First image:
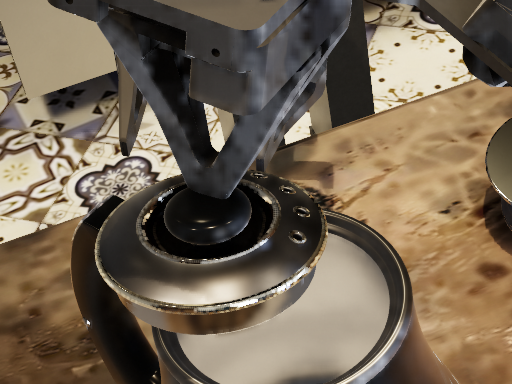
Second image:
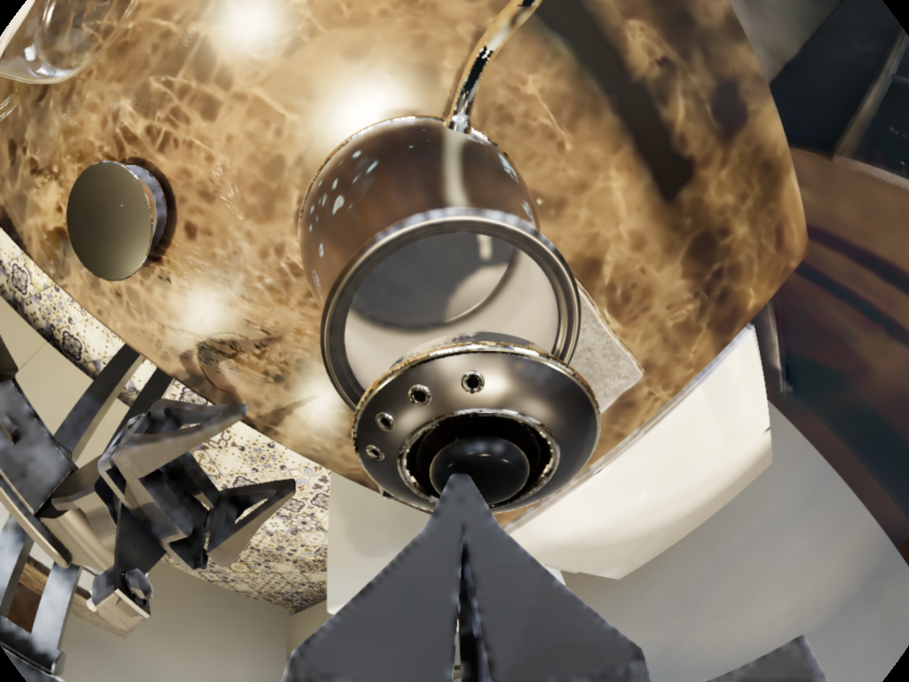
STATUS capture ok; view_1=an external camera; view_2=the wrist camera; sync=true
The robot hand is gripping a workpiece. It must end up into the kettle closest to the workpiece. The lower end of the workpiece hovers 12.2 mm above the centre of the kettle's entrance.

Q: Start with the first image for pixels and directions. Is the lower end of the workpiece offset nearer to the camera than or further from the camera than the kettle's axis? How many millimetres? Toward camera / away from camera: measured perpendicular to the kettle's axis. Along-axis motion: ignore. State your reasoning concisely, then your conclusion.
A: The first image: leading end at (215, 268), kettle at (279, 297)
The second image: leading end at (475, 417), kettle at (458, 348)
Let g be the gap along the axis, d the offset away from the first image's camera, and s the offset to the right in the first image
s ≈ -19.5 mm
In the first image it looks 14.2 mm out along the axis: 0.66 g + 0.75 d + 0.02 s = 14.2
In the second image it looks -2.6 mm across the axis (right is positive): -0.95 d - 0.3 s = -2.6
Solving: g = 12.0 mm, d = 8.9 mm
=> further, 8.9 mm

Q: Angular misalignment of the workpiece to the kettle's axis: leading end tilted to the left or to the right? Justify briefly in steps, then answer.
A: Leading end at (215, 268)
20 mm back along its center line: (209, 222)
If it were straight, that would be at (205, 229)
The difference has a component of 4.6 px to the right
At about 2.98 px/mm, that's 4.6 / 2.98 = 1.5 mm
Its rear end leans asin(1.5 / 20) = 4° that way, so its leading end points to the left
=> left

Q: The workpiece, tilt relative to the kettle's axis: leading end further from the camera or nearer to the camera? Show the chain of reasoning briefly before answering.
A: If it were straight, the workpiece would be seen about 43° from end-on
It's seen about 52° from end-on
Its rear end leans 52 - 43 = 9° further from the camera, so its leading end points nearer to the camera
=> nearer
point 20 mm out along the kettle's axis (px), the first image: (271, 259)
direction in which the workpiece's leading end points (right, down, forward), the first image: [0.09, 0.82, 0.57]
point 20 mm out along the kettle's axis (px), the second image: (471, 384)
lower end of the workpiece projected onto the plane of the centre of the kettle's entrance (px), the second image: (468, 395)
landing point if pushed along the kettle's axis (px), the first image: (221, 291)
